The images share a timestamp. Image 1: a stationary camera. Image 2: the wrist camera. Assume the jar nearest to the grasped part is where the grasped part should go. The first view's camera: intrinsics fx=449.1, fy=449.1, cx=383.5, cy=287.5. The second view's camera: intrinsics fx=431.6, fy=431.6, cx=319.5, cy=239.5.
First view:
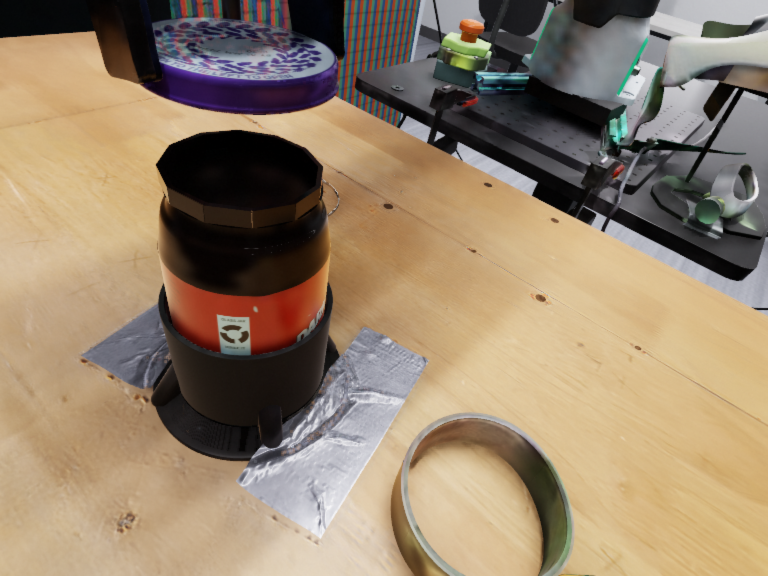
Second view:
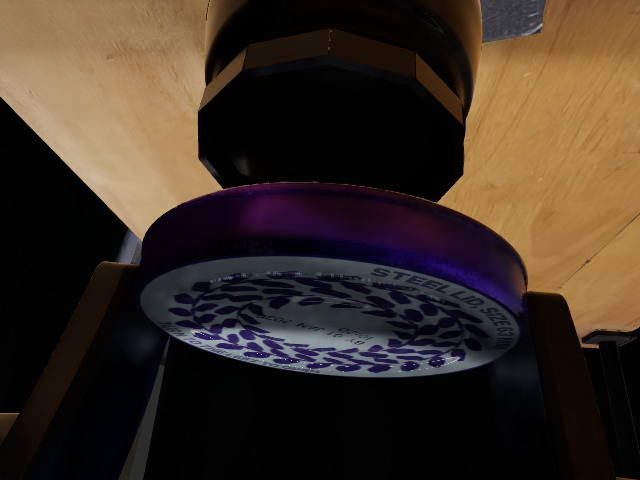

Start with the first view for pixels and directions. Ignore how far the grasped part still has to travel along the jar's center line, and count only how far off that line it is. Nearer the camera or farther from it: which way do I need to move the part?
Nearer the camera.
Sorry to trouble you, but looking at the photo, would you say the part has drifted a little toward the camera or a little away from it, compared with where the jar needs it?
away
